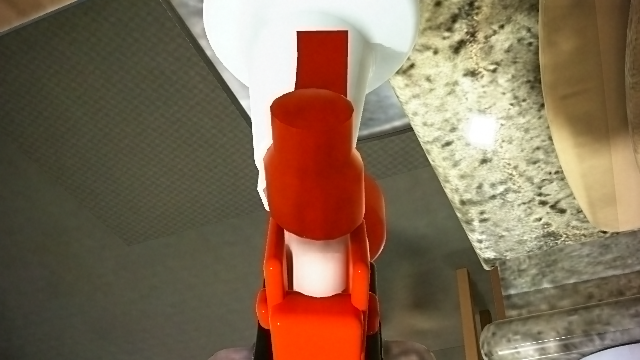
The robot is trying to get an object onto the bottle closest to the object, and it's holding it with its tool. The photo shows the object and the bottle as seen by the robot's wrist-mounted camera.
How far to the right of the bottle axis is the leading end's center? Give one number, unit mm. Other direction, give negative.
8.8
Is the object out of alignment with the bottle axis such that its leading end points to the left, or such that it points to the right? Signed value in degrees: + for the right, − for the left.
1
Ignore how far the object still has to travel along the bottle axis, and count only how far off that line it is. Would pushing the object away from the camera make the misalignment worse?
No
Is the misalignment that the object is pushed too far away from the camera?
No
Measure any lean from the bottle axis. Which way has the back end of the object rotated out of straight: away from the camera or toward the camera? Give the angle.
Toward the camera, 13°
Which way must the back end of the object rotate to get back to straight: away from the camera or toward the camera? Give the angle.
Away from the camera, 13°
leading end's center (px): (329, 206)
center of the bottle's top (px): (301, 195)
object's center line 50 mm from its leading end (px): (324, 333)
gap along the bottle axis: 6.7 mm
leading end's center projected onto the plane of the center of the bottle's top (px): (330, 189)
